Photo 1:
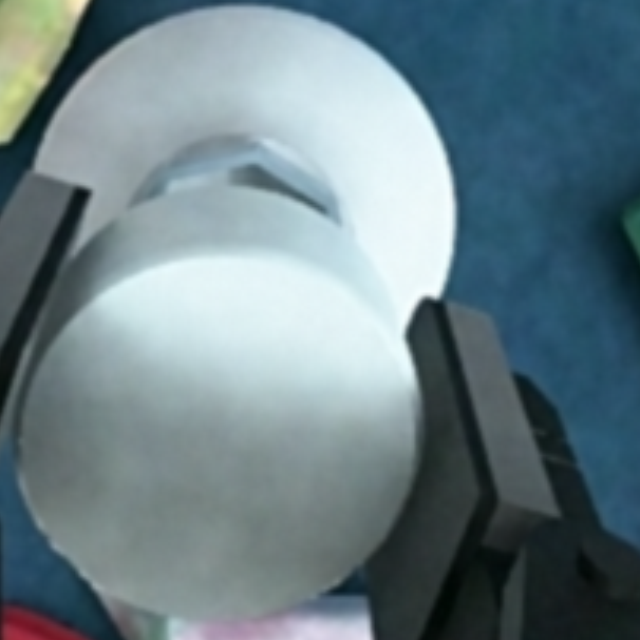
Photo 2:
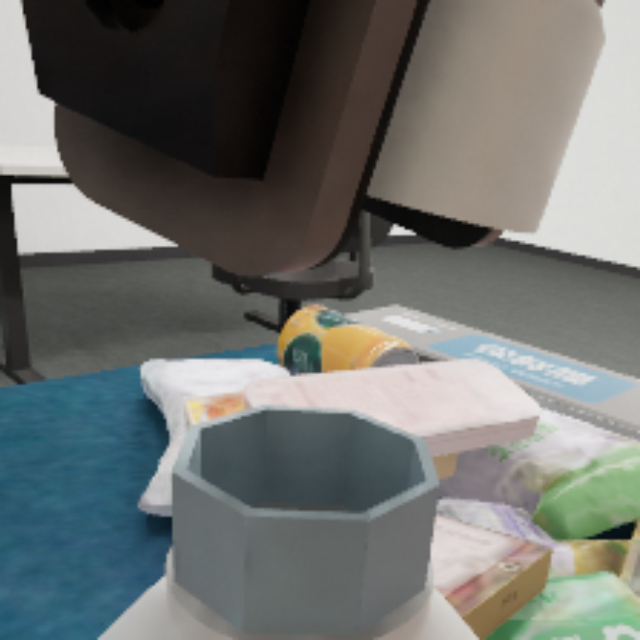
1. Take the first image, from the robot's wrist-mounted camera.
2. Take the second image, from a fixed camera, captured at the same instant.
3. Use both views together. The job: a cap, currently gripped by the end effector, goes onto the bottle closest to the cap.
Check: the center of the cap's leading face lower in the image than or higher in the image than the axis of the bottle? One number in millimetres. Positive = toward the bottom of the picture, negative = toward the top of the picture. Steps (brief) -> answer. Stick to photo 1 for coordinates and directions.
Leading end at (221, 358), bottle at (234, 273)
Gap along the axis ≈ 30.2 mm
Pushed straight on, it lands at (230, 296)
Its miss has a component of 23.2 px toward the bottom of the picture
Scale that way ≈ 8.15 px/mm
Offset = 23.2 / 8.15 = 2.8 mm
Answer: 2.8
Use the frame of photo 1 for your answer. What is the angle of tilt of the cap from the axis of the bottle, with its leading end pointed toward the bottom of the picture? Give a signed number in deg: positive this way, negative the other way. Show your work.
Leading end at (221, 358)
10 mm back along its center line: (220, 405)
If it were straight, that would be at (217, 386)
The difference has a component of 20.1 px toward the bottom of the picture
At about 10.89 px/mm, that's 20.1 / 10.89 = 1.8 mm
Its tail end leans asin(1.8 / 10) = 10° that way, so its leading end points toward the top of the picture
Answer: -10
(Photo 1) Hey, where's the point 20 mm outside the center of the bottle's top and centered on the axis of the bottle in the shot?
(229, 308)
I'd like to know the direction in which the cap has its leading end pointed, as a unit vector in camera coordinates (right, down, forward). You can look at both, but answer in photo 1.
[-0.05, -0.16, 0.98]
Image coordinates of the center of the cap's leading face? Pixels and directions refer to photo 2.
(355, 172)
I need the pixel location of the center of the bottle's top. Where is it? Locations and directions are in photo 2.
(309, 453)
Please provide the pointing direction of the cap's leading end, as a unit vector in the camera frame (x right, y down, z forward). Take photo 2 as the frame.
[-0.28, 0.88, 0.39]
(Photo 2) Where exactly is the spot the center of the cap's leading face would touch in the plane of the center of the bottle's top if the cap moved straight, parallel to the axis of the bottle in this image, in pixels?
(333, 459)
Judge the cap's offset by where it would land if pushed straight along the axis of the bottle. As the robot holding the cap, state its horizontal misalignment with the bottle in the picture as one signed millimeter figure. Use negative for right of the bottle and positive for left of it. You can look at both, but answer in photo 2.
-2.7 mm
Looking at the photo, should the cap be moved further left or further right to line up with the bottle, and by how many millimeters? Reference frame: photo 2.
Further left, 2.7 mm
